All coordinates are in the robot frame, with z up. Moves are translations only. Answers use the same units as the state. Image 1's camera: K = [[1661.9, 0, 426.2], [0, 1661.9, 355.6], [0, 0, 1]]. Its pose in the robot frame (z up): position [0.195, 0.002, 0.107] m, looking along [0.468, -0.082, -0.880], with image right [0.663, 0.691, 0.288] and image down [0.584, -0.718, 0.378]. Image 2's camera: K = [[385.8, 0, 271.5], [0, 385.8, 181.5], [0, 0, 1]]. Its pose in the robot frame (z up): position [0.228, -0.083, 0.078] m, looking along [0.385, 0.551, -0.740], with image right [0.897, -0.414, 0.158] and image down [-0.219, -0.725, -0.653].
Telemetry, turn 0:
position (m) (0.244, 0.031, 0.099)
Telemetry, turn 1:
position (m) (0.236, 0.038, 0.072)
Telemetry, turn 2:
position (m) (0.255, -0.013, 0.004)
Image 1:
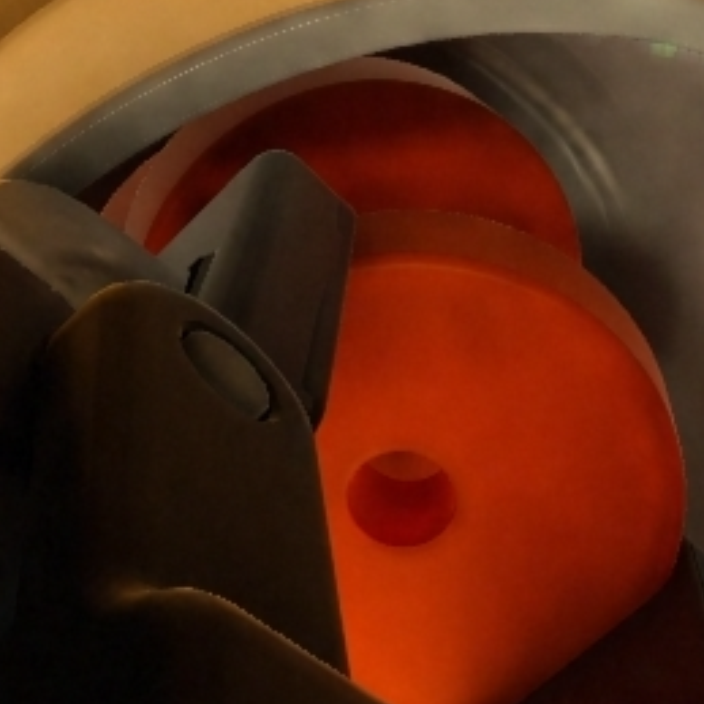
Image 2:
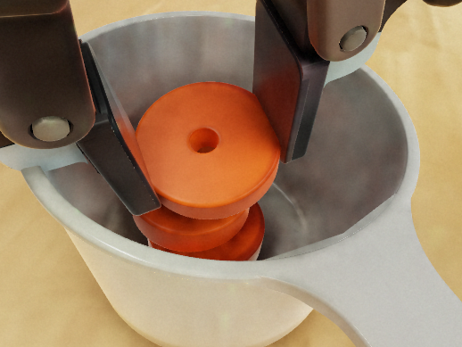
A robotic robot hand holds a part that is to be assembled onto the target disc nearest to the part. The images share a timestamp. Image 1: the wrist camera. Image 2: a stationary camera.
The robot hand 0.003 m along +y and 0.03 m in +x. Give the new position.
(0.285, -0.010, 0.004)

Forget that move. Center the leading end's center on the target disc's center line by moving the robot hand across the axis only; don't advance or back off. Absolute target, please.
(0.251, -0.009, 0.004)

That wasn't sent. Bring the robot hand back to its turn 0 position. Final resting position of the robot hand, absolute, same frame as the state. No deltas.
(0.244, 0.031, 0.099)
